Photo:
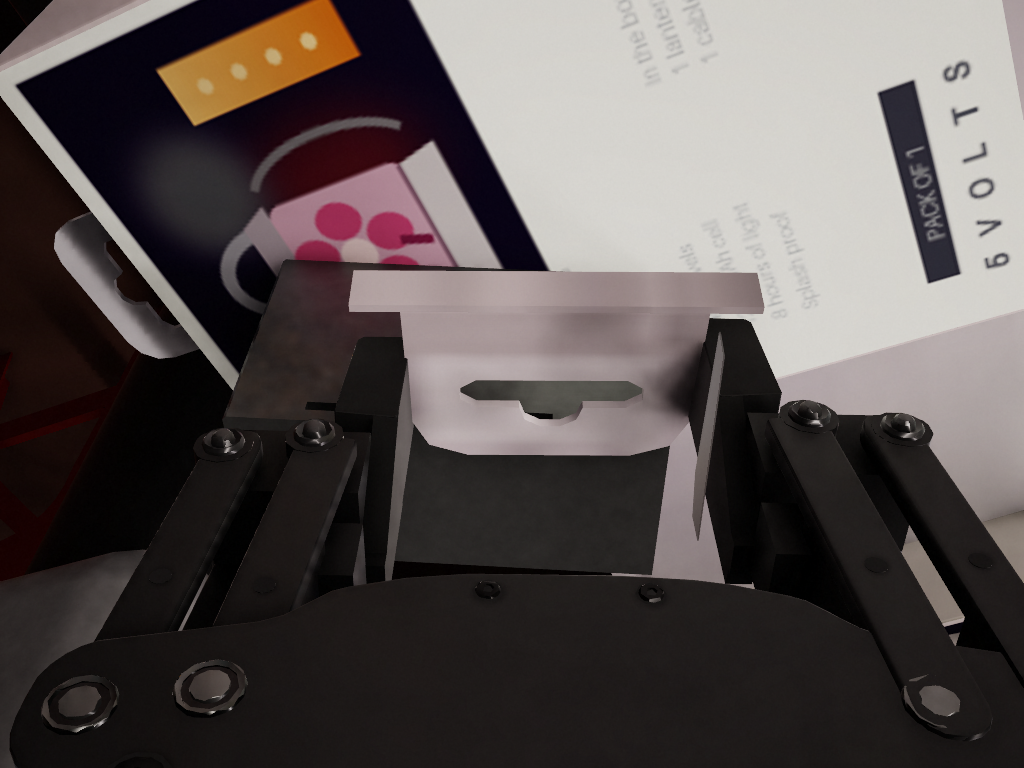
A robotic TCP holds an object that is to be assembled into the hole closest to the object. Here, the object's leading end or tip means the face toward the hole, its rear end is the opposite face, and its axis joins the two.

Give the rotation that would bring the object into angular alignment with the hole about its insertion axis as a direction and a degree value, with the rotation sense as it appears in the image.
clockwise 3 deg
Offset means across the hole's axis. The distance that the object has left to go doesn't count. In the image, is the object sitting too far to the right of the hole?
Yes
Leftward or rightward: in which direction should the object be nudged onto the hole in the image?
Leftward
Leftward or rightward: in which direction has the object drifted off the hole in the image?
Rightward
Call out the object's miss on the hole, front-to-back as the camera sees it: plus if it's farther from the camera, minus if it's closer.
-16.6 mm
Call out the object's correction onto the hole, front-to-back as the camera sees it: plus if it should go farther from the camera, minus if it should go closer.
+16.6 mm
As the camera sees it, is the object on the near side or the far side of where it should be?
the near side
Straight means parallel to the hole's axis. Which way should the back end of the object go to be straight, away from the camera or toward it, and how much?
Away from the camera, 7 degrees.
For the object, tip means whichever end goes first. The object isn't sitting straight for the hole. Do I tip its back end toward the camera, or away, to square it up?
Away
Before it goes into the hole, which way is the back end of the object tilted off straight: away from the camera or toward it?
The back end is tilted 7° toward the camera.
